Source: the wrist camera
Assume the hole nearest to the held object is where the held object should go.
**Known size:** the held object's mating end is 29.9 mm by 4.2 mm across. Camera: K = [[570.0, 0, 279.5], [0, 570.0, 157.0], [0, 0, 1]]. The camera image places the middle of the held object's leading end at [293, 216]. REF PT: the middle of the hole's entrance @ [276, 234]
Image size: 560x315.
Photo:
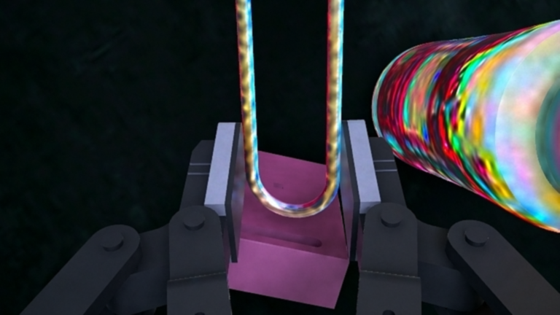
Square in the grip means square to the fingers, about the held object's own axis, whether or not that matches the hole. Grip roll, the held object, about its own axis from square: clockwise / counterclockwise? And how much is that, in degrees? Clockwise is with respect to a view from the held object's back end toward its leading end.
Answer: 14° clockwise
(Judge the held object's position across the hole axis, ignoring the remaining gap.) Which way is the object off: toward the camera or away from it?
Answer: Toward the camera, 2.8 mm.
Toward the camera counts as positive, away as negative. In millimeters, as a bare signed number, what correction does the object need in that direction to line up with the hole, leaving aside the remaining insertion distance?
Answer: -2.8
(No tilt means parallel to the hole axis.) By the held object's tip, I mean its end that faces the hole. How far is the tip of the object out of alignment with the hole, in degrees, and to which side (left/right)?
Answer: 16 degrees, right
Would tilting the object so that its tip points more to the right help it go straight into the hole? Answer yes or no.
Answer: no
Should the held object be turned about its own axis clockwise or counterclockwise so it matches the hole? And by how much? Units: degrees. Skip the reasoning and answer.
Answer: 13° counterclockwise
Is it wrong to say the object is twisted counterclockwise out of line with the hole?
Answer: Yes
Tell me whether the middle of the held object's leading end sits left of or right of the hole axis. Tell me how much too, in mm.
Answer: 4.0 mm right
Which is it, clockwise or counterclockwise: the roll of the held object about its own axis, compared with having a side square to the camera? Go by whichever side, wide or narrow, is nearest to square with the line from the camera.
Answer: Clockwise
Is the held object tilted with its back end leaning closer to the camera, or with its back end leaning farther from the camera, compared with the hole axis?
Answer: Closer
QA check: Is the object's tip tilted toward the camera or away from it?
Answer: The tip is tilted 3° away from the camera.
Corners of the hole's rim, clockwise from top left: [230, 220], [321, 239], [322, 248], [229, 229]
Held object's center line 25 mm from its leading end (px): [290, 144]
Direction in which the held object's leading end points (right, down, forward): [0.05, 0.91, 0.41]
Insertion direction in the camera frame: [-0.22, 0.89, 0.39]
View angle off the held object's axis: 60°
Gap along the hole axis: 9.7 mm
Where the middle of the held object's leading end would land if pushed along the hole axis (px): [286, 241]
